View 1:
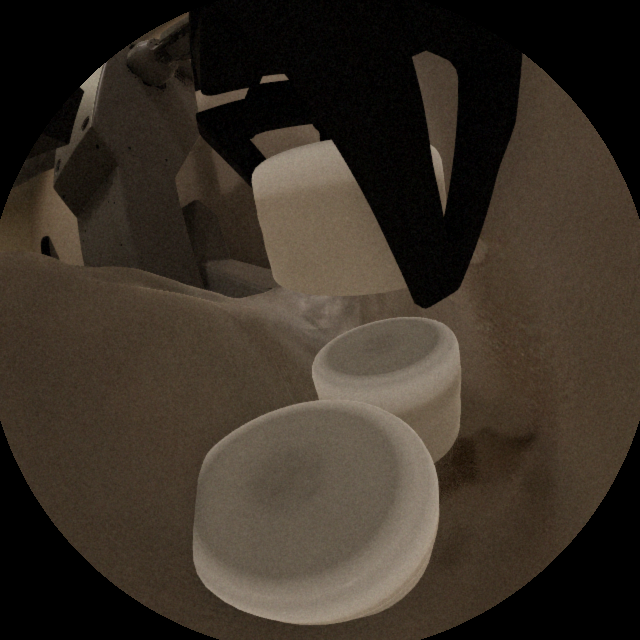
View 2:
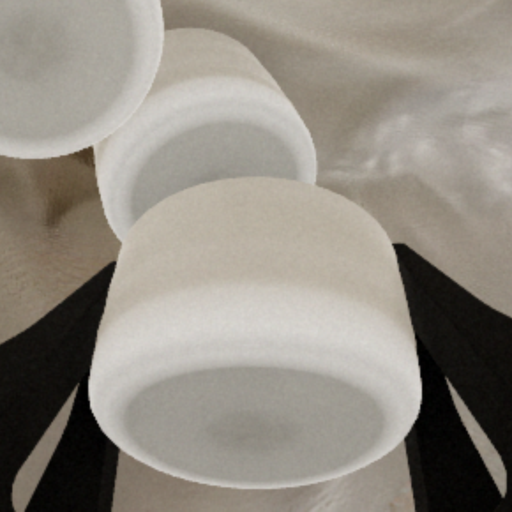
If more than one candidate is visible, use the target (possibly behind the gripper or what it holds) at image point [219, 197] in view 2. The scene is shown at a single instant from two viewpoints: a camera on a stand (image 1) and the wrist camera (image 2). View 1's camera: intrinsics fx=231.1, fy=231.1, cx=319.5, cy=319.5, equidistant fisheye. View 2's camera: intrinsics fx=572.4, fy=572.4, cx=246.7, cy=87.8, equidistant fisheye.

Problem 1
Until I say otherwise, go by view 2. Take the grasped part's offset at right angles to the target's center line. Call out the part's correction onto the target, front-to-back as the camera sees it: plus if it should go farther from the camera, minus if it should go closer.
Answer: +0.7 mm
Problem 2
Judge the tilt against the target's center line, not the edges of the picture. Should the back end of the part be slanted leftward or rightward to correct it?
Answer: It should be slanted rightward.
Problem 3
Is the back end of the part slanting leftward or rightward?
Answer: It slants leftward.
